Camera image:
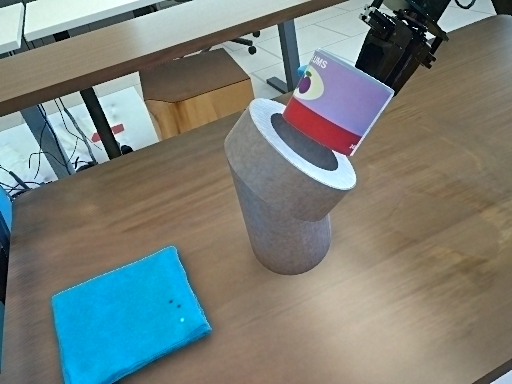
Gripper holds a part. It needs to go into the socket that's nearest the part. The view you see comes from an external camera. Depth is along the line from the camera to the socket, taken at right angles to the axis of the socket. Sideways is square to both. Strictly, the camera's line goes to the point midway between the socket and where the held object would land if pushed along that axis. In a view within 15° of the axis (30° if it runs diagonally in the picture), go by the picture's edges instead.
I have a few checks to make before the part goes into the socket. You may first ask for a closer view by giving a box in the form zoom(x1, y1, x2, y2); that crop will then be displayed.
zoom(230, 30, 410, 210)
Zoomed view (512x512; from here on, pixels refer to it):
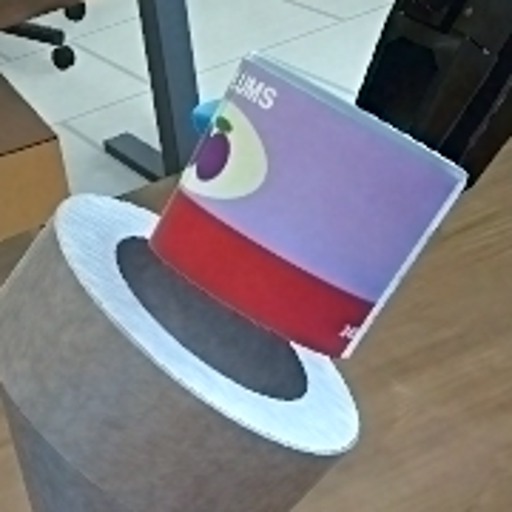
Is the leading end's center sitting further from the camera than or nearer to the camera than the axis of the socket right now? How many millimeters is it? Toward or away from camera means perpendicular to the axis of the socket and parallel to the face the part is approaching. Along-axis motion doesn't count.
Can't tell exactly from this view: probably between 2 mm nearer and 8 mm further. A closer look or another angle would help.
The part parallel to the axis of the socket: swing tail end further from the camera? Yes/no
No
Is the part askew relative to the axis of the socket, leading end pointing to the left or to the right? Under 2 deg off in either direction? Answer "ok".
Right
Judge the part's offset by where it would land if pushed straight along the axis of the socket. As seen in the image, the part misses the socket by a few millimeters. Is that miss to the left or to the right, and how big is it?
To the right, 4 mm
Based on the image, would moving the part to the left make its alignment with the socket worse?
No
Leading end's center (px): (247, 298)
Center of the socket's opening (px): (213, 315)
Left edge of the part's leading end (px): (149, 240)
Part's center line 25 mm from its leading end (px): (295, 217)
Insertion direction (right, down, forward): [-0.55, 0.68, 0.47]
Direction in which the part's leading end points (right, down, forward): [-0.47, 0.82, 0.32]
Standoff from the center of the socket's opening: 8 mm
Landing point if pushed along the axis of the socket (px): (229, 320)
